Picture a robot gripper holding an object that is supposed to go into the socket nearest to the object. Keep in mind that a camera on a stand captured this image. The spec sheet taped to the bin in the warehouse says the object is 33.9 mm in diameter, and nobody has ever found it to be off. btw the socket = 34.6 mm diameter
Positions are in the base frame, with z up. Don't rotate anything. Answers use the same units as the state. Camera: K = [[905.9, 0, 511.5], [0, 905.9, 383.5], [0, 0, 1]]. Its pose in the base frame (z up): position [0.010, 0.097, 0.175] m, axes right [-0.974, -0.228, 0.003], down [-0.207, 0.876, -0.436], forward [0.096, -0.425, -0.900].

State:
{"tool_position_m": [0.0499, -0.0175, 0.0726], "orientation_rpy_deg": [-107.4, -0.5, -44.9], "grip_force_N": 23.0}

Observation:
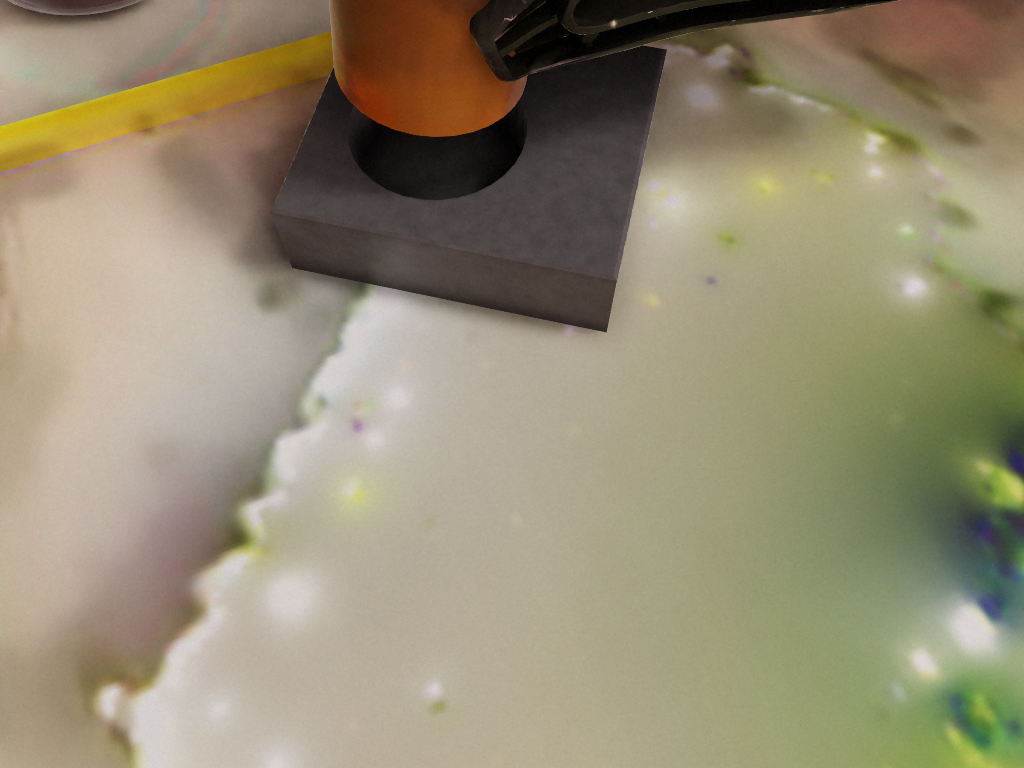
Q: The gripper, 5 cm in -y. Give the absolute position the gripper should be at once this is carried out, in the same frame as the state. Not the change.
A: [0.0499, -0.0675, 0.0726]

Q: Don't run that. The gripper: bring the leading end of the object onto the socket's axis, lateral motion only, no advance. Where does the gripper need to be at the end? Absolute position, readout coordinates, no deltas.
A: [0.0502, -0.0180, 0.0726]
